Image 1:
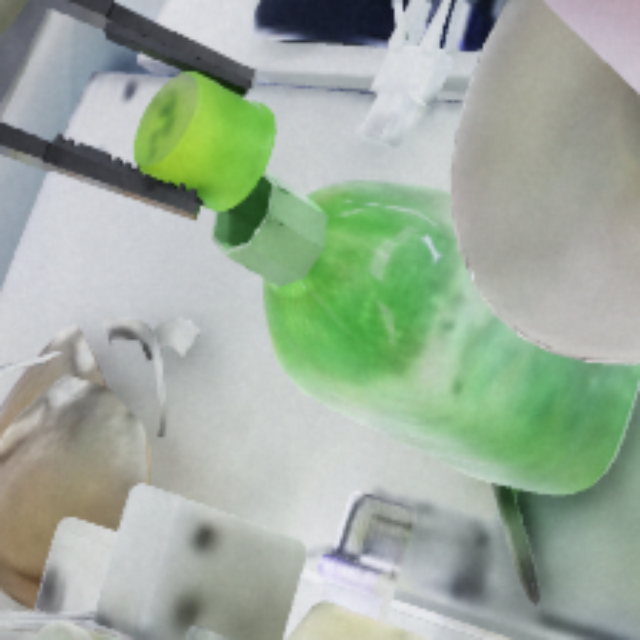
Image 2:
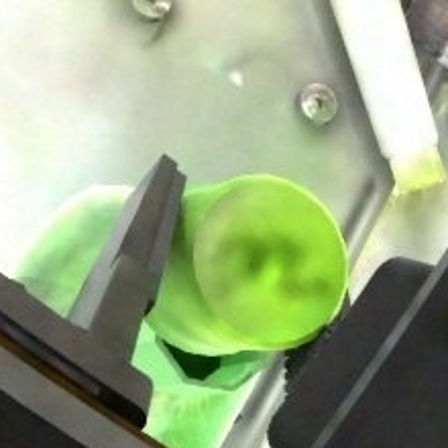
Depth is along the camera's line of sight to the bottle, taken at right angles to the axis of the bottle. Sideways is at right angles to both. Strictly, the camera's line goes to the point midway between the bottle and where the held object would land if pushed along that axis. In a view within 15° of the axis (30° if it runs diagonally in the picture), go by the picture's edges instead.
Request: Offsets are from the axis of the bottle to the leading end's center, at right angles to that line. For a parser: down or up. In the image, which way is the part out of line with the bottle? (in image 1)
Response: up
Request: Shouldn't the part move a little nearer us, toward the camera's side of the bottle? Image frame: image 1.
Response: No
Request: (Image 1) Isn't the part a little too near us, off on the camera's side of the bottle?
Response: Yes
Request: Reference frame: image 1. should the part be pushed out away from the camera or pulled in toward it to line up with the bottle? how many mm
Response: pushed out away from the camera, 2.1 mm
